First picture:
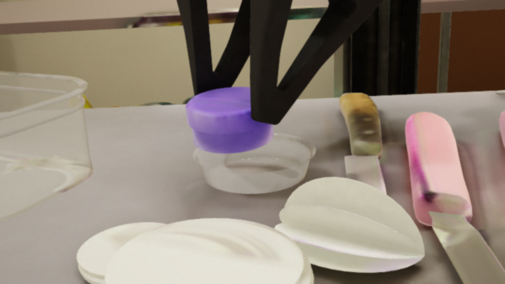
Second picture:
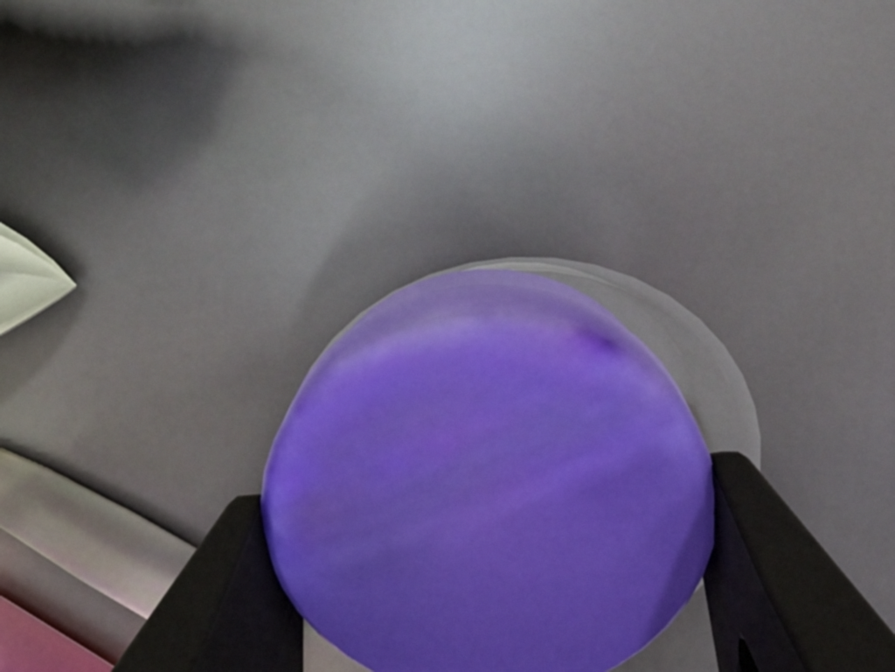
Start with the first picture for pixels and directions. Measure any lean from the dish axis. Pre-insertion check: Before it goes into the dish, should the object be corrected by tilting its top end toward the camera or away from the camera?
Its top end should be tilted 4° away from the camera.

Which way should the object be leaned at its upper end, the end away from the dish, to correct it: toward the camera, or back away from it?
Back away from it

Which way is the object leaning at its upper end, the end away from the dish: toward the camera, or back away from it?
Toward the camera

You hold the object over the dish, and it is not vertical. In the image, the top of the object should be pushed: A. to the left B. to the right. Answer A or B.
B

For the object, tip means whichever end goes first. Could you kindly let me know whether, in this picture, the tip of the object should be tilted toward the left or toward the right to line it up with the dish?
The tip should be tilted toward the left.

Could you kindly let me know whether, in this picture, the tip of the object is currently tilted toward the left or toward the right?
The tip is tilted toward the right.

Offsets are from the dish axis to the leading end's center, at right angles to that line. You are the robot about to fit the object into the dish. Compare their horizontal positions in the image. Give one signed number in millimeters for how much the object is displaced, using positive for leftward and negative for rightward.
+9.5 mm

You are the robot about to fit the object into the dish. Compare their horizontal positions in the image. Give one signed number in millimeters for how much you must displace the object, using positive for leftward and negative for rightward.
-9.5 mm

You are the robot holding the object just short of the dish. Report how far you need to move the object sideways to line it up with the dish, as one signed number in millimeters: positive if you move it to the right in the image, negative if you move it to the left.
+9.5 mm

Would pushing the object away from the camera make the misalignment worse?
No

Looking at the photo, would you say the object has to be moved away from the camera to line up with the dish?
Yes
